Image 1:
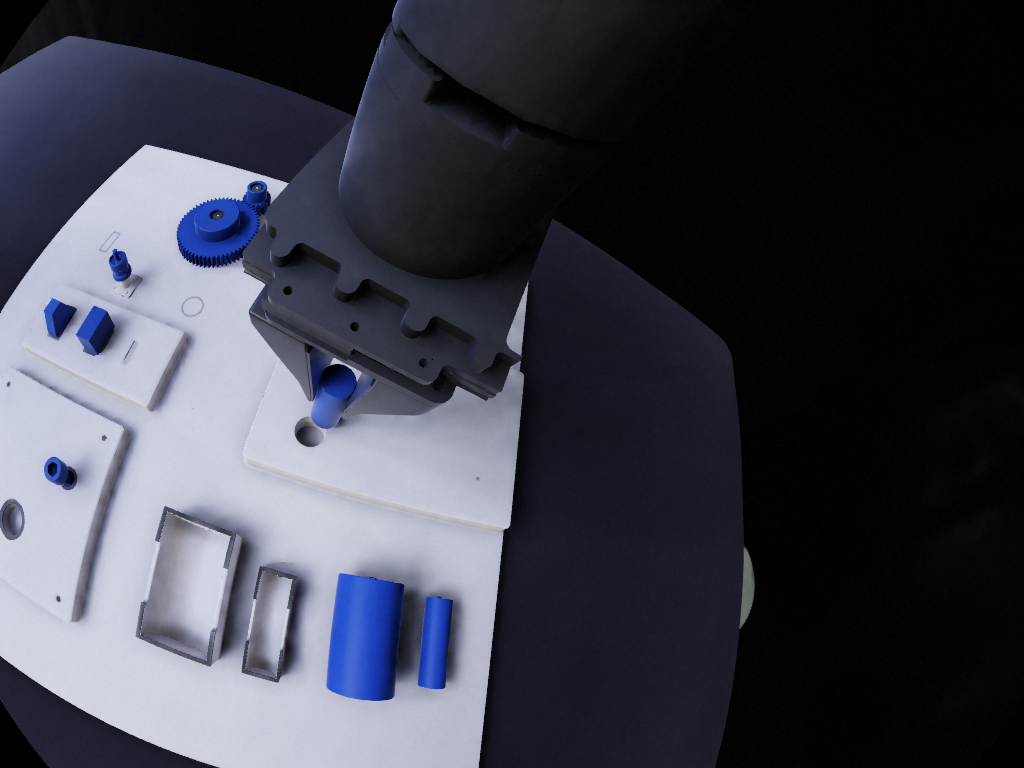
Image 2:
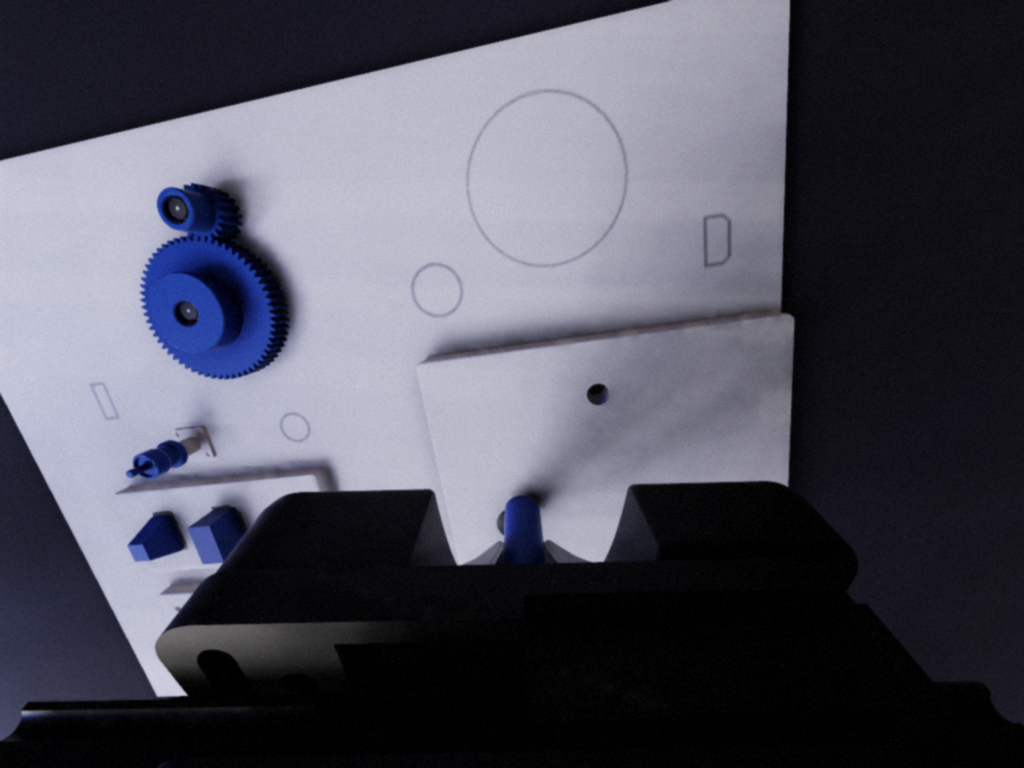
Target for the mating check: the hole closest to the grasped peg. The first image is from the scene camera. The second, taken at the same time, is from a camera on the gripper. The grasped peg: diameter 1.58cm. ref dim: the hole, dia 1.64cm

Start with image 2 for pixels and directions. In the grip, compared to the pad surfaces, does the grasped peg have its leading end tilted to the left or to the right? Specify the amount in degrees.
0°

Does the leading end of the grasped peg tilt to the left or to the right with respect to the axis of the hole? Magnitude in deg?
Left, 6°

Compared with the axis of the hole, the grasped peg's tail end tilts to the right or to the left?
Right

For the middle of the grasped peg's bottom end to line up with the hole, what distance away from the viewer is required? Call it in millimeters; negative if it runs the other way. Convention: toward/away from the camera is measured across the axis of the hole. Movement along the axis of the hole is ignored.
11.1

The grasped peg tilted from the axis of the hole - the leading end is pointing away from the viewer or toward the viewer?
Toward
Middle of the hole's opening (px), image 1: [310, 431]
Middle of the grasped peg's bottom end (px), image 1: [325, 414]
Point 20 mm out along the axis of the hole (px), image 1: [311, 417]
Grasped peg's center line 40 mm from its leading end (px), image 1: [335, 388]
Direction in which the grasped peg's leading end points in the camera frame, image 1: [-0.51, 0.35, 0.78]
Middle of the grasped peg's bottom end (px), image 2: [522, 509]
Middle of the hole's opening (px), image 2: [514, 524]
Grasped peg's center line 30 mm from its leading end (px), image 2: [524, 560]
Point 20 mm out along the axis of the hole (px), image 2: [510, 553]
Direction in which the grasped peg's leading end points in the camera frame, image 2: [0.00, -0.33, 0.94]
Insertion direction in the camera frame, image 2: [0.09, -0.27, 0.96]
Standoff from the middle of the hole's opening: 4.0 mm
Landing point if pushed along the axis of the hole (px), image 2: [522, 504]
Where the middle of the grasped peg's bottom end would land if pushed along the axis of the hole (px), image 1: [324, 417]

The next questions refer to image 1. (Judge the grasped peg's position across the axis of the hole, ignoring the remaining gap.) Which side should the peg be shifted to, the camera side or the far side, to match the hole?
The camera side, 8.9 mm.

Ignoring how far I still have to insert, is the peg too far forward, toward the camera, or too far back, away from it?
It's too far back.

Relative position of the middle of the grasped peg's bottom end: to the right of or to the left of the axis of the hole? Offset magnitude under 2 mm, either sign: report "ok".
Right

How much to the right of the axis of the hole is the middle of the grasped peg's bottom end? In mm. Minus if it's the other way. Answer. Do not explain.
7.2
